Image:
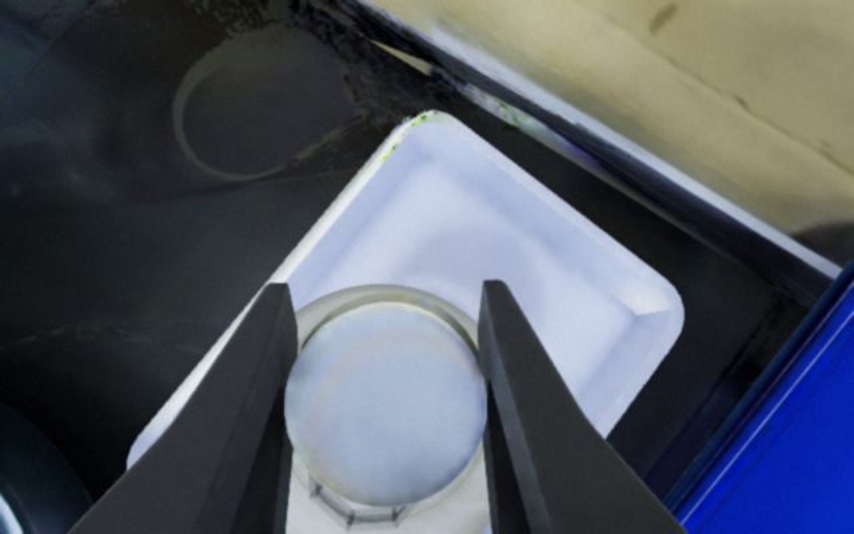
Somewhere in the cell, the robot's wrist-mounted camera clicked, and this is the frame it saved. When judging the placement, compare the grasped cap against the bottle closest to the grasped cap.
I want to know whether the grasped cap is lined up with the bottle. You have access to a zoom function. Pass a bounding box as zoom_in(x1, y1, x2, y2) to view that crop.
zoom_in(190, 104, 620, 534)
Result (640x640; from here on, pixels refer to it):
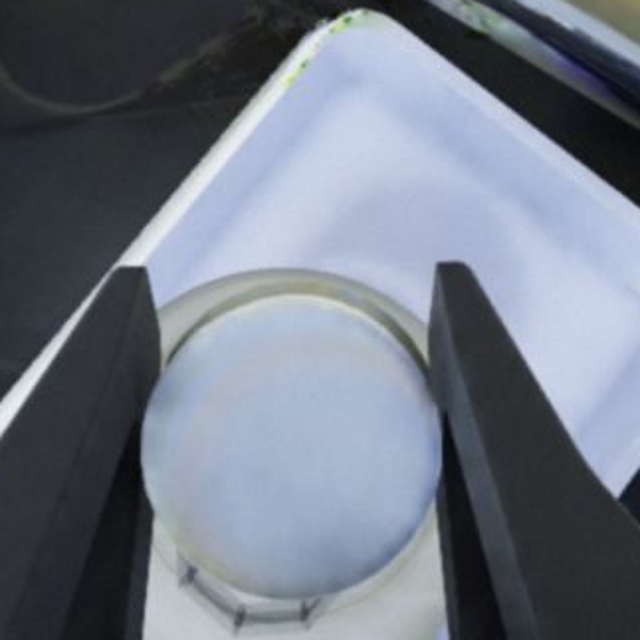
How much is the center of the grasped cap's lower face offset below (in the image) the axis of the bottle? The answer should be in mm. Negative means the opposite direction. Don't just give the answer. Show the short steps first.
Leading end at (296, 424), bottle at (265, 542)
Gap along the axis ≈ 22.9 mm
Pushed straight on, it lands at (298, 418)
Its miss has a component of 124.1 px toward the top of the picture
Scale that way ≈ 7.6 px/mm
Offset = 124.1 / 7.6 = 16.3 mm
=> -16.3
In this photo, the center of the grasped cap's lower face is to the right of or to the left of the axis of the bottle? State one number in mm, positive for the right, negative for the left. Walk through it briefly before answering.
Leading end at (296, 424), bottle at (265, 542)
Gap along the axis ≈ 22.9 mm
Pushed straight on, it lands at (298, 418)
Its miss has a component of 31.6 px to the right
Scale that way ≈ 7.44 px/mm
Offset = 31.6 / 7.44 = 4.2 mm
=> +4.2
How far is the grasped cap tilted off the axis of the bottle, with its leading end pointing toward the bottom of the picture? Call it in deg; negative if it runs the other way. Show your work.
Leading end at (296, 424)
10 mm back along its center line: (294, 438)
If it were straight, that would be at (295, 428)
The difference has a component of 10.2 px toward the bottom of the picture
At about 9.72 px/mm, that's 10.2 / 9.72 = 1.0 mm
Its back end leans asin(1.0 / 10) = 6° that way, so its leading end points toward the top of the picture
=> -6
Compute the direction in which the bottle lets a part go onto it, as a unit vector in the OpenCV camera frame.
[-0.04, 0.13, 0.99]
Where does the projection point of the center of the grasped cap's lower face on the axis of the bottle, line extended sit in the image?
(257, 572)
